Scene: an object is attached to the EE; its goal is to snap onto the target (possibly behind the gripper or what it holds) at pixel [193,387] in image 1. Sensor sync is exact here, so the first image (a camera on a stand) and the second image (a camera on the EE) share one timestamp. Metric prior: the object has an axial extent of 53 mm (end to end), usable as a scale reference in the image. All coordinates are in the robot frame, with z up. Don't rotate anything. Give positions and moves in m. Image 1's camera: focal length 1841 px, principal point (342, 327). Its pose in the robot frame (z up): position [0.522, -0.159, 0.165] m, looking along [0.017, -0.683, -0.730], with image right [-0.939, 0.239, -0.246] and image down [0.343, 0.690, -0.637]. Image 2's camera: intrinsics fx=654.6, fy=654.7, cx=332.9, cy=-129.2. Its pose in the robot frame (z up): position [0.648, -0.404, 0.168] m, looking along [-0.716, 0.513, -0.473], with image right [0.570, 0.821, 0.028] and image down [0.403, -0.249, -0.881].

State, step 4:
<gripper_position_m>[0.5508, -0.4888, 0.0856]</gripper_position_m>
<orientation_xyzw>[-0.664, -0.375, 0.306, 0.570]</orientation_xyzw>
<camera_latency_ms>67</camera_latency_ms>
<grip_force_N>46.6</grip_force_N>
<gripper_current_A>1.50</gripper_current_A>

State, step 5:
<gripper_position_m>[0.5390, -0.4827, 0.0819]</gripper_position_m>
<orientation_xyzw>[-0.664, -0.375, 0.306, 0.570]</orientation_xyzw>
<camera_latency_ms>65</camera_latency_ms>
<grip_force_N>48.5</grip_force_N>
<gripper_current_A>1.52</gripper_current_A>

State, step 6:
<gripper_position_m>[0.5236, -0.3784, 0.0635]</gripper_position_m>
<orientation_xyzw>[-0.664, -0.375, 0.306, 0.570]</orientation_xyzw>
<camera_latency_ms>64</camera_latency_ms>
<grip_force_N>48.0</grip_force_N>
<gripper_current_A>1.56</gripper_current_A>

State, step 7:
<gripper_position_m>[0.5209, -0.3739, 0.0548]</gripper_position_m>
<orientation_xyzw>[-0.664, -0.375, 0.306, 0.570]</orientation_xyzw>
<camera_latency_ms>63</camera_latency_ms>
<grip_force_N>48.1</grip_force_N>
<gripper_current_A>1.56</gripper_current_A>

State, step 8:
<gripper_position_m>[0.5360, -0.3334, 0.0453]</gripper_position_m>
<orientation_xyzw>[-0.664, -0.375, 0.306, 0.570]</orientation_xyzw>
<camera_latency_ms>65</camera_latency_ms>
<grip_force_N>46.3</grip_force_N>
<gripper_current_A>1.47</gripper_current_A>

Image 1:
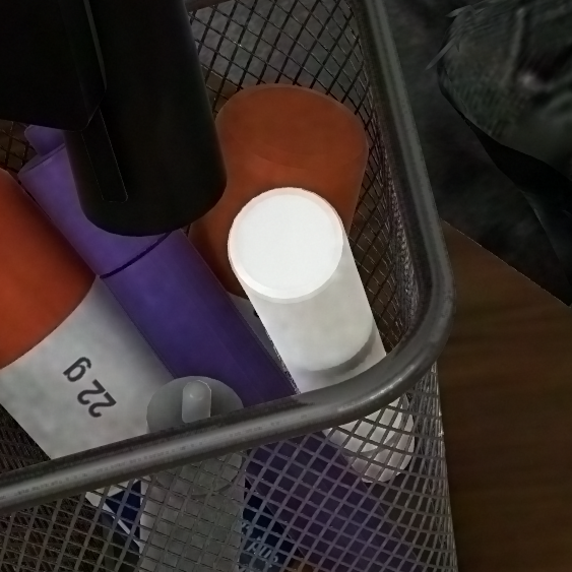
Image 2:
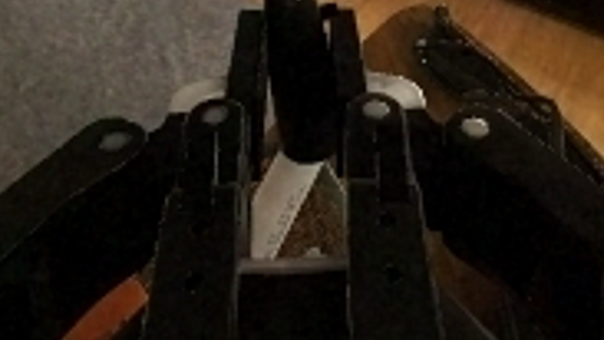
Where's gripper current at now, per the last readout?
1.47 A
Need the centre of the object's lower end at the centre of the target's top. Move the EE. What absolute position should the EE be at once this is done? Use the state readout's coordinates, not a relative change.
[0.5432, -0.3368, 0.0052]
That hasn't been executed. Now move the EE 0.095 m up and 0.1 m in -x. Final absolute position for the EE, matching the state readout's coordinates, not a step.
[0.4360, -0.3334, 0.1403]
